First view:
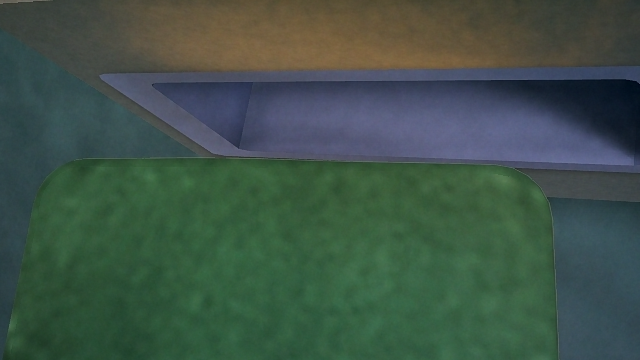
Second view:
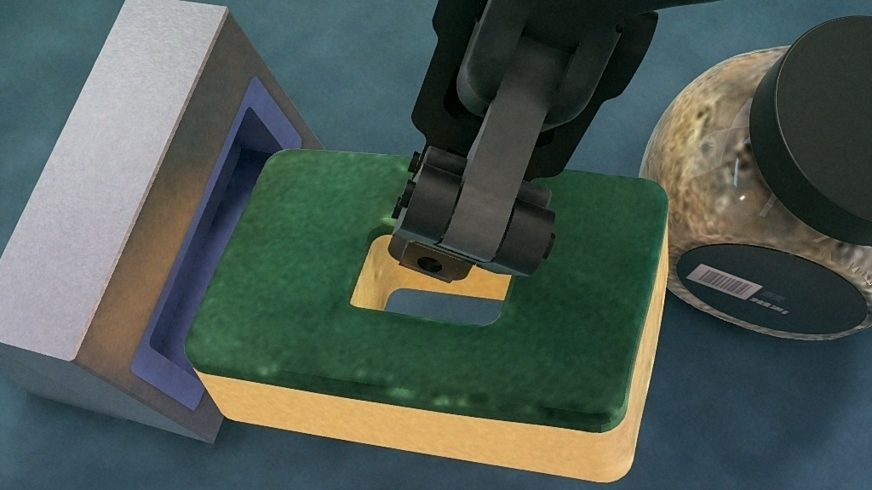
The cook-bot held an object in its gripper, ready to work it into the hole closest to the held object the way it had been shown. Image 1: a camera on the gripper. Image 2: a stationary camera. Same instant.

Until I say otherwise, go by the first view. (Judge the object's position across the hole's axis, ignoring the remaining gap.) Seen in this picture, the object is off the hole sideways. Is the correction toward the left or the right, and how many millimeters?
Toward the right, 12.1 mm
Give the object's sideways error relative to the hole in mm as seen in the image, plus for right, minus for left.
-12.1 mm
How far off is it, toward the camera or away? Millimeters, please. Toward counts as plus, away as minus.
+2.2 mm
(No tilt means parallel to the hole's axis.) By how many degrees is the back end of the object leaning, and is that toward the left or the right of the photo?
5.6°, toward the right.
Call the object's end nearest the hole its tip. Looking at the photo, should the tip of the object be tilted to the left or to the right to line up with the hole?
To the right.
